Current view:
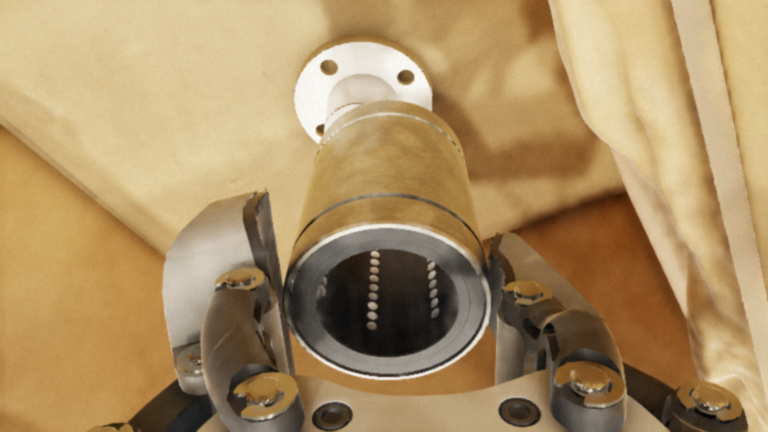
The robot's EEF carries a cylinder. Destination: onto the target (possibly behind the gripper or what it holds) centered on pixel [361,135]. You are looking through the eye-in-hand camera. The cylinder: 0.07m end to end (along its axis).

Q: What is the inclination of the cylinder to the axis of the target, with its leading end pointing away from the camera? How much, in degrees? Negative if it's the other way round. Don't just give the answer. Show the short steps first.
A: If it were straight, the cylinder would be seen about 39° from end-on
It's seen about 29° from end-on
Its back end leans 39 - 29 = 10° closer to the camera, so its leading end points farther from the camera
Answer: 10
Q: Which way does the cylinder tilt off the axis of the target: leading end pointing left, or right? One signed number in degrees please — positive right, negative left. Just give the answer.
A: 1
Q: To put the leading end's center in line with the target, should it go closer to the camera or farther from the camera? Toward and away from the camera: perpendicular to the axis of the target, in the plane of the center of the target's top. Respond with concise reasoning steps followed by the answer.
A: Leading end at (389, 169), target at (361, 135)
Gap along the axis ≈ 22.5 mm
Pushed straight on, it lands at (389, 131)
Its miss has a component of 5.6 px closer to the camera
Scale that way ≈ 2.2 px/mm
Offset = 5.6 / 2.2 = 2.5 mm
Answer: Farther
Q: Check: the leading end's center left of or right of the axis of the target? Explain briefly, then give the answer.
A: Leading end at (389, 169), target at (361, 135)
Gap along the axis ≈ 22.5 mm
Pushed straight on, it lands at (389, 131)
Its miss has a component of 28.4 px right
Scale that way ≈ 2.7 px/mm
Offset = 28.4 / 2.7 = 10.5 mm
Answer: Right
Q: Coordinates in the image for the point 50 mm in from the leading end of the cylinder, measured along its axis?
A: (388, 259)
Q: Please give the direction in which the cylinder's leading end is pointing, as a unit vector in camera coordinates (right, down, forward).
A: [0.02, -0.55, 0.84]
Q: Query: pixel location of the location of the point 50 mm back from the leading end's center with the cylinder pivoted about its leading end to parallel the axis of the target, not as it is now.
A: (388, 283)
